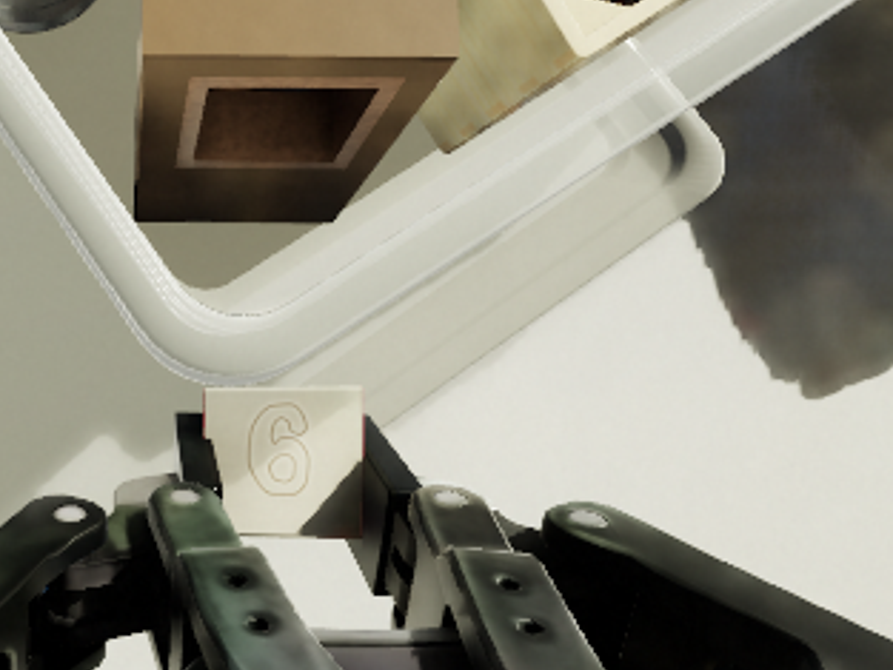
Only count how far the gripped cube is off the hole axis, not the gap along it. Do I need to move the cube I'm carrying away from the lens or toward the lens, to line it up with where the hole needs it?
I need to move it toward the lens.
